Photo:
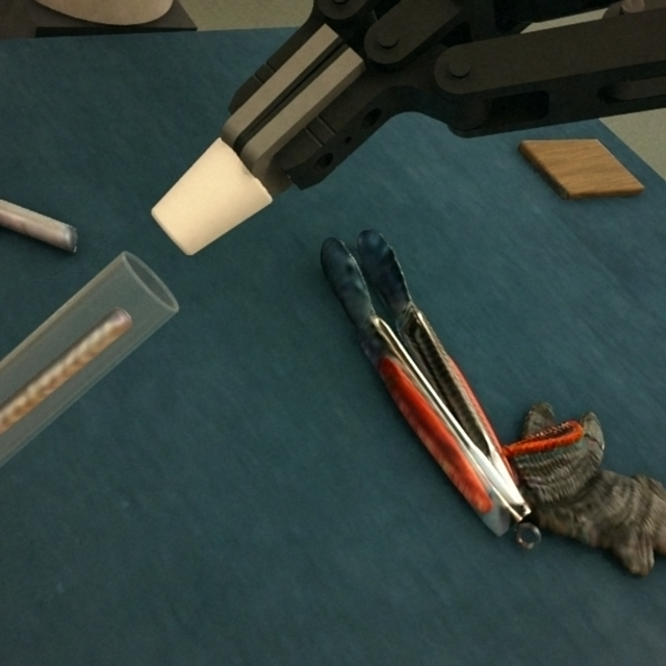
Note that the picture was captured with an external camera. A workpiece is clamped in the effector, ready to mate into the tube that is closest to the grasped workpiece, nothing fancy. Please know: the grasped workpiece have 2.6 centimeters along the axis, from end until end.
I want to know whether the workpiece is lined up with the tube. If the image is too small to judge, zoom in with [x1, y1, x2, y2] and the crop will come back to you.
[20, 70, 300, 350]
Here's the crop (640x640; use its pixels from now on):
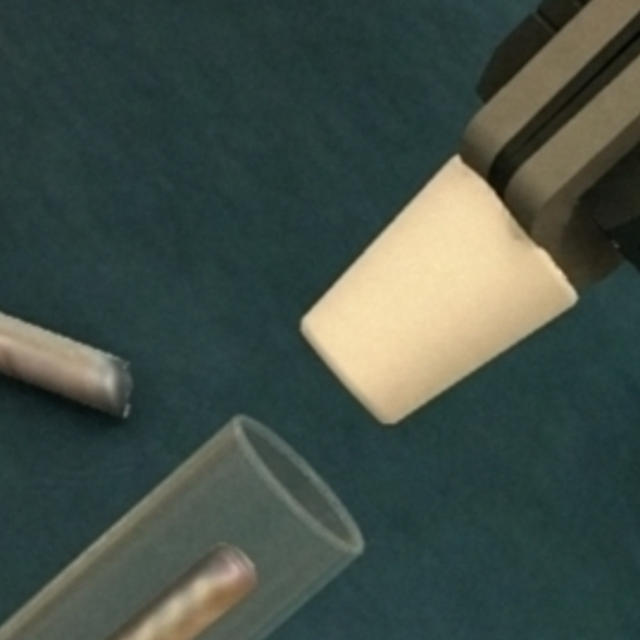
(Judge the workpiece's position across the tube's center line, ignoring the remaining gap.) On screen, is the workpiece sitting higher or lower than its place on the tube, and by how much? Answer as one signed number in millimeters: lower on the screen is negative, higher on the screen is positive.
+6 mm
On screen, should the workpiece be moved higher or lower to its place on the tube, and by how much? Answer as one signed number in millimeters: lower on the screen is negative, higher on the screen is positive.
-6 mm
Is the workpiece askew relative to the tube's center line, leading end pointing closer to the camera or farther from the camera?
closer
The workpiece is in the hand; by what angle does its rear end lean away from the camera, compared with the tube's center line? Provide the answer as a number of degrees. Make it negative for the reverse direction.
4
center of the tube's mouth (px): [301, 482]
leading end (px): [343, 376]
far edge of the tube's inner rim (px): [312, 471]
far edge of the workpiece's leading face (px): [347, 373]
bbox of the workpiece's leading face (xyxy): [296, 323, 389, 428]
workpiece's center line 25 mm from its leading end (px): [512, 233]
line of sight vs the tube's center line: 79°
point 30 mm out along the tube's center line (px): [494, 308]
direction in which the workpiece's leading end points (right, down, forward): [-0.76, 0.65, 0.00]
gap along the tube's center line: 12 mm
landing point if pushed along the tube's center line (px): [264, 447]
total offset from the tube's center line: 6 mm
